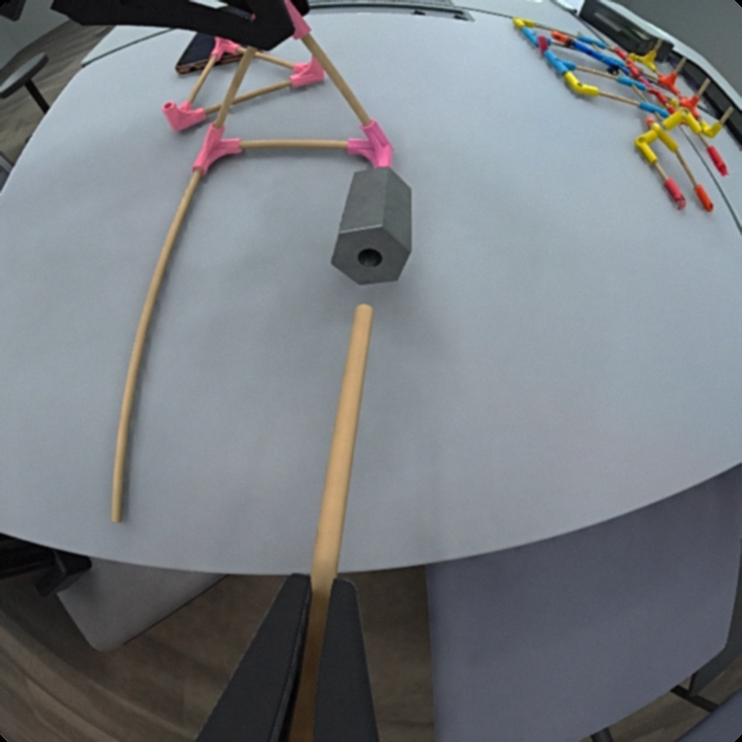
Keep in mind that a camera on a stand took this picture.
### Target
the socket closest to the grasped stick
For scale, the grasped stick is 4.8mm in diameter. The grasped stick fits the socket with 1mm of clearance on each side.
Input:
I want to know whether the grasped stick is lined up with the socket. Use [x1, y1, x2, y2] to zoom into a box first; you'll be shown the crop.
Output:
[250, 150, 510, 410]
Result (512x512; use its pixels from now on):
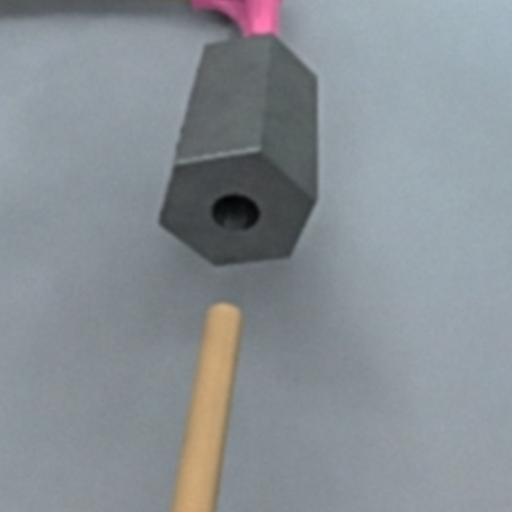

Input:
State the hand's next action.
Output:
Shift the grasped stick 3 mm closer to the camera. Then guide it straight in.
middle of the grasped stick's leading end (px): [225, 314]
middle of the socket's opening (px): [235, 213]
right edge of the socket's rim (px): [260, 216]
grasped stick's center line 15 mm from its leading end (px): [209, 411]
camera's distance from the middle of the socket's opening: 10.0 cm
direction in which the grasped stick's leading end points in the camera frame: [0.11, -0.84, 0.52]
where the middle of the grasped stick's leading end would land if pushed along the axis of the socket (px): [235, 229]
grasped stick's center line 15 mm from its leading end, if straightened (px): [213, 411]
